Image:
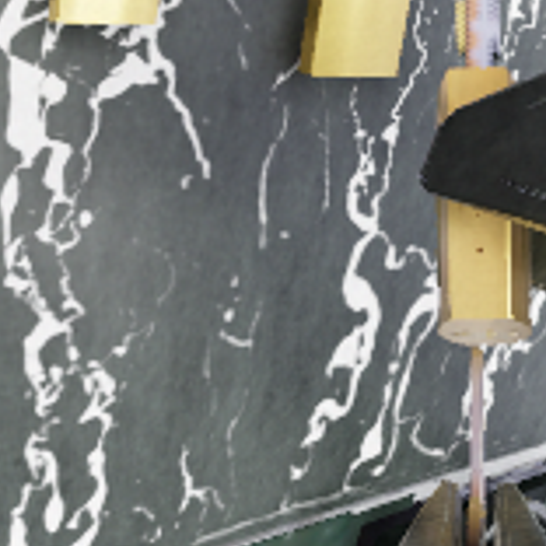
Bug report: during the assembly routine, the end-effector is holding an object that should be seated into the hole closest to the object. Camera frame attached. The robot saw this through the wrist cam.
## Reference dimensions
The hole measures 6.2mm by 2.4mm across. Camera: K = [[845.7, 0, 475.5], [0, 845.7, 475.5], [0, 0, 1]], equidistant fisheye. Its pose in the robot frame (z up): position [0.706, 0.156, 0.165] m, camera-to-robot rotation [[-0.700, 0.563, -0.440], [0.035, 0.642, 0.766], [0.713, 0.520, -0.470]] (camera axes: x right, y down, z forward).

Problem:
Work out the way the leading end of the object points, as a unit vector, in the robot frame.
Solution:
[-0.55, -0.66, -0.51]
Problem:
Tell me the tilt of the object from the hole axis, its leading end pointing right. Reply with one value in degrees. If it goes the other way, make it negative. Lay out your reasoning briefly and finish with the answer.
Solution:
Leading end at x=477, y=348
30 mm back along its center line: x=476, y=524
If it were straight, that would be at x=479, y=522
The difference has a component of 2.7 px left
At about 5.83 px/mm, that's 2.7 / 5.83 = 0.5 mm
Its tail end leans asin(0.5 / 30) = 1° that way, so its leading end points right
Final answer: +1
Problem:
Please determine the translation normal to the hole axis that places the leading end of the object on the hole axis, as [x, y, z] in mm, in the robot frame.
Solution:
[-0.9, -0.3, 1.3]
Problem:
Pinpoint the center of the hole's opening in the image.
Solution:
x=485, y=335
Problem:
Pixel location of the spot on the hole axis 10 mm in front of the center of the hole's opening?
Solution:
x=486, y=394
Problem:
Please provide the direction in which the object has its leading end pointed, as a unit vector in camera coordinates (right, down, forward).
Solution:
[0.00, -1.00, -0.02]
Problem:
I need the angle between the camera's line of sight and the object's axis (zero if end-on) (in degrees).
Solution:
83 degrees
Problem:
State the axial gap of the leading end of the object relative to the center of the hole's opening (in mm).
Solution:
2.1 mm
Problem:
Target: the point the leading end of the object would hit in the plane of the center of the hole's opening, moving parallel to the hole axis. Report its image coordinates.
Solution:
x=476, y=336
